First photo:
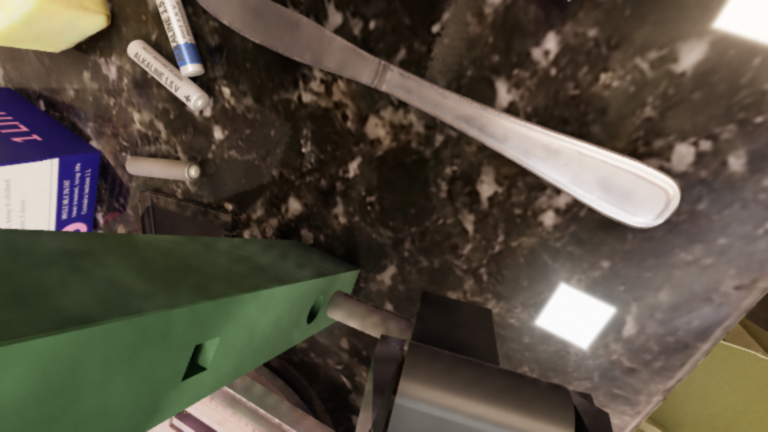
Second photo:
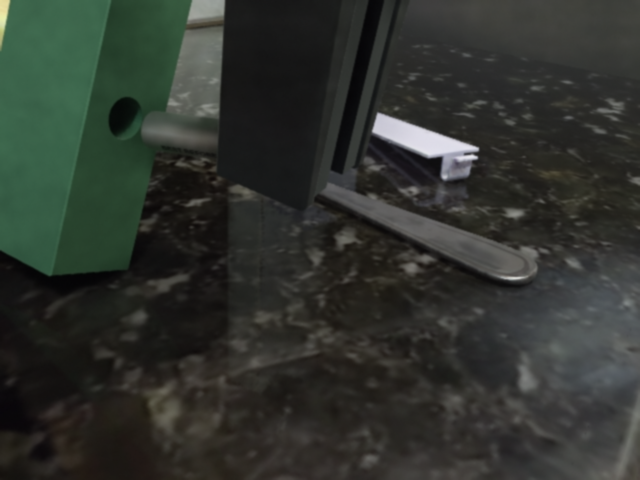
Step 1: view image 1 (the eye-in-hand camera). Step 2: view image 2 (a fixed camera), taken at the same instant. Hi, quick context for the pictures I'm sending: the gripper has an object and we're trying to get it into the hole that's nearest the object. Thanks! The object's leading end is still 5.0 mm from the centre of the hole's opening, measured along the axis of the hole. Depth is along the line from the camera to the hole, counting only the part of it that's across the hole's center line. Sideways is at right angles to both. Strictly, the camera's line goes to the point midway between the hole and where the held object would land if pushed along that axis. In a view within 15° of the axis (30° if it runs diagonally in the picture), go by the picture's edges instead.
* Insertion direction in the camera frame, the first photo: [-0.90, -0.36, 0.23]
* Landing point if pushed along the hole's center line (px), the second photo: (138, 125)
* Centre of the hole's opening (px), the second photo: (125, 118)
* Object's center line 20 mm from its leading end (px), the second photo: (215, 139)
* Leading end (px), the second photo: (152, 130)

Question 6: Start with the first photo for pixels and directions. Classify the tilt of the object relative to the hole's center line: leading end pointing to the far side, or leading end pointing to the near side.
Far side

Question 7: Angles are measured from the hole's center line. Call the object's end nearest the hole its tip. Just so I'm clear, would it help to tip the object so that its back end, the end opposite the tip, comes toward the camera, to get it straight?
No
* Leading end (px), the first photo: (332, 302)
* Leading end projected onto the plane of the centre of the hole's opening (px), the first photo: (321, 297)
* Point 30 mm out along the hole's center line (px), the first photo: (388, 345)

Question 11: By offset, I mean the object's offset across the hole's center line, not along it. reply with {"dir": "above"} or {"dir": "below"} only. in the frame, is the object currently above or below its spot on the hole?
{"dir": "above"}

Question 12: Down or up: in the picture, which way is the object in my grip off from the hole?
up
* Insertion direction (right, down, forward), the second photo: [-0.85, -0.32, 0.42]
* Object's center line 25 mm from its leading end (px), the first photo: (394, 328)
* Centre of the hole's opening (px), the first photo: (315, 309)

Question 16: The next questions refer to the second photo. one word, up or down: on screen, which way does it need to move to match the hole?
up

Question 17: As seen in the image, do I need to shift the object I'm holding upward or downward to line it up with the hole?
upward

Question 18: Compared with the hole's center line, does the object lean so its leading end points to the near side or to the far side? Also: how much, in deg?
Near side, 5 degrees

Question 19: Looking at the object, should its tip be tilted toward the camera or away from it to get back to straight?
away

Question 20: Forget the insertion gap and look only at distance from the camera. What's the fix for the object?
Move it toward the camera.

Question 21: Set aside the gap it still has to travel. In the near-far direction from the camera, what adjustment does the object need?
Move it nearer the camera.
